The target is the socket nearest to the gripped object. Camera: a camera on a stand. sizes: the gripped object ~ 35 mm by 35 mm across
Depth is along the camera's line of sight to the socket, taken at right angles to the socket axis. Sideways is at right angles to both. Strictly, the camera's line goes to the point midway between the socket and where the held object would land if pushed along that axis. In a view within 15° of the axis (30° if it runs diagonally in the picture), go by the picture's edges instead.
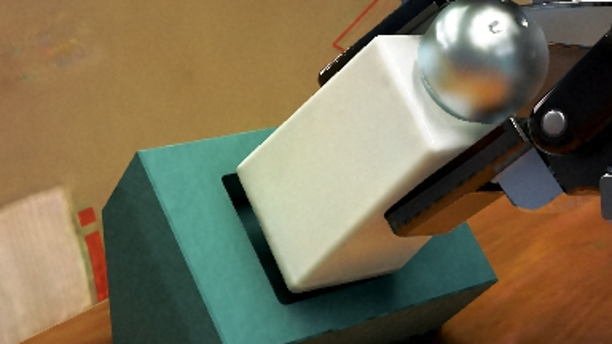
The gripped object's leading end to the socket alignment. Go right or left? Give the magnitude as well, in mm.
0.6 mm left

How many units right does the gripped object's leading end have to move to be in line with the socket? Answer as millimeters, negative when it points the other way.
-0.6

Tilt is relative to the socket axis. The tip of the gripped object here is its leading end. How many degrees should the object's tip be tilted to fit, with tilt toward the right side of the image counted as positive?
3°

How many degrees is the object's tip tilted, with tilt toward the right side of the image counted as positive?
-3°

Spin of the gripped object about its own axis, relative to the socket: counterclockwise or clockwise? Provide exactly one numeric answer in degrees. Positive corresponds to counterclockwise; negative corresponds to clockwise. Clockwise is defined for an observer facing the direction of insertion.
-2

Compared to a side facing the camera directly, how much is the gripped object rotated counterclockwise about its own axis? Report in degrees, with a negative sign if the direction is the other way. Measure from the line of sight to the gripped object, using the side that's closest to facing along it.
-27

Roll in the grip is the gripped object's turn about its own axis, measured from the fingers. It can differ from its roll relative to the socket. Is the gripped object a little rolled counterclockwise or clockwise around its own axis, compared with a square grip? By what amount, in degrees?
1 degree clockwise

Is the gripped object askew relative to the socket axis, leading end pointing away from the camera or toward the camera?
Toward

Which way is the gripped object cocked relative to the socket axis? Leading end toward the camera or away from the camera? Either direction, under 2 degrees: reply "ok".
Toward

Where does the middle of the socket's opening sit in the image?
(310, 225)

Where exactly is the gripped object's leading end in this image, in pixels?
(316, 221)

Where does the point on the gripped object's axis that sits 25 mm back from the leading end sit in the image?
(371, 168)

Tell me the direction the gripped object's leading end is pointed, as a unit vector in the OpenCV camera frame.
[-0.47, 0.51, 0.72]

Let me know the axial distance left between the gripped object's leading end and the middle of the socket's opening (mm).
2.7

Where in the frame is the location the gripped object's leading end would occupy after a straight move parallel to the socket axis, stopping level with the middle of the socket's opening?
(311, 227)
